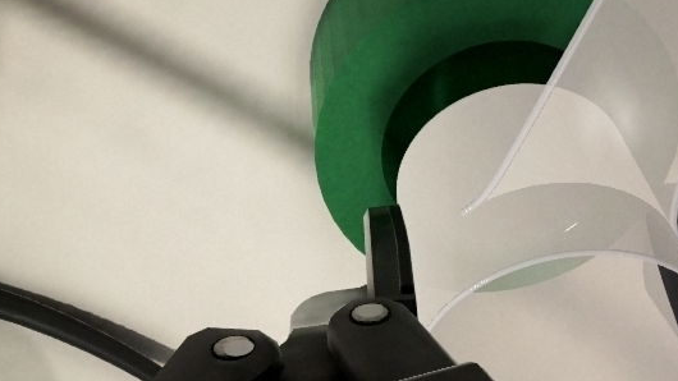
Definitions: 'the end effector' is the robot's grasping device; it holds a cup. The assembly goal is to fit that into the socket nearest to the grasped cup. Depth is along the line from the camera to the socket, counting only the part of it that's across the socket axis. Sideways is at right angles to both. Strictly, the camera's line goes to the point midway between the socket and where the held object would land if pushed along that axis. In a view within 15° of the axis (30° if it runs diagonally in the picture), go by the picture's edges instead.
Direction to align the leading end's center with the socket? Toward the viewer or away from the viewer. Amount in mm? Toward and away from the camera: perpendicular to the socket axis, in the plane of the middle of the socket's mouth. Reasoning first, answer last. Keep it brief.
Leading end at (507, 172), socket at (499, 150)
Gap along the axis ≈ 5.2 mm
Pushed straight in, it lands at (502, 159)
Its miss has a component of 9.8 px away from the viewer
Scale that way ≈ 4.22 px/mm
Offset = 9.8 / 4.22 = 2.3 mm
Final answer: toward, 2.3 mm
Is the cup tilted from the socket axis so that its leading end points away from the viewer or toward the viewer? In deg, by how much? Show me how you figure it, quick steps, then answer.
If it were straight, the cup would be seen about 34° from end-on
It's seen about 40° from end-on
Its rear end leans 40 - 34 = 6° away from the viewer, so its leading end points toward the viewer
Final answer: toward, 6 deg
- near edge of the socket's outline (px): (459, 51)
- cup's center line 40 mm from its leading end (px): (553, 326)
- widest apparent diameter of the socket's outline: 240 px
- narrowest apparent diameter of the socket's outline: 199 px
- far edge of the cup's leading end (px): (537, 245)
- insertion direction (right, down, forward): [-0.06, -0.54, 0.84]
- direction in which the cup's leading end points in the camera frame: [-0.05, -0.63, 0.77]
